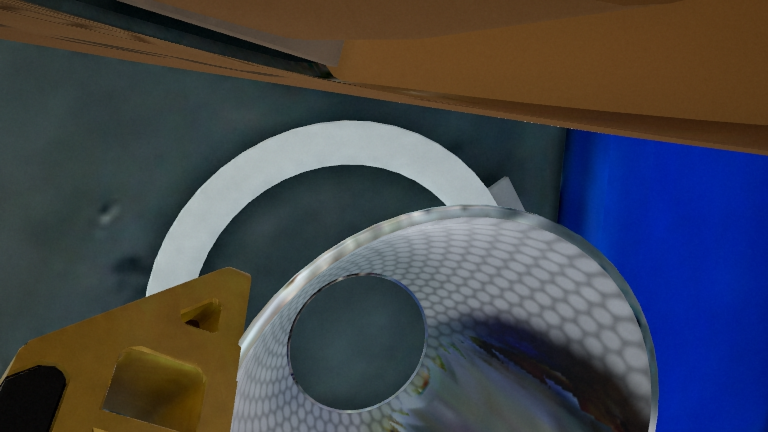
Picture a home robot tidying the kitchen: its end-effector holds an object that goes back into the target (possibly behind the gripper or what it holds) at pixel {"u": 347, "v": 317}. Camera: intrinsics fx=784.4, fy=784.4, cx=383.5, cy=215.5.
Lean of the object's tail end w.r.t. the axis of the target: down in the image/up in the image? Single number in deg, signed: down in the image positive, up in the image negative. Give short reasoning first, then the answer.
Leading end at [359, 344]
30 mm back along its center line: [414, 407]
If it were straight, that would be at [415, 404]
The difference has a component of 2.7 px down in the image
At about 5.5 px/mm, that's 2.7 / 5.5 = 0.5 mm
Its tail end leans asin(0.5 / 30) = 1° that way, so its leading end points up in the image
Answer: 1

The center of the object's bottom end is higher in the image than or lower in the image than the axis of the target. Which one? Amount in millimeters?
Higher, 1.3 mm

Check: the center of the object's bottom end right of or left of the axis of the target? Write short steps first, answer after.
Leading end at [359, 344], target at [347, 317]
Gap along the axis ≈ 19.5 mm
Pushed straight in, it lands at [332, 314]
Its miss has a component of 15.5 px left
Scale that way ≈ 4.24 px/mm
Offset = 15.5 / 4.24 = 3.7 mm
Answer: Left

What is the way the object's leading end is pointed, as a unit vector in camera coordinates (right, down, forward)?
[-0.34, -0.21, 0.92]
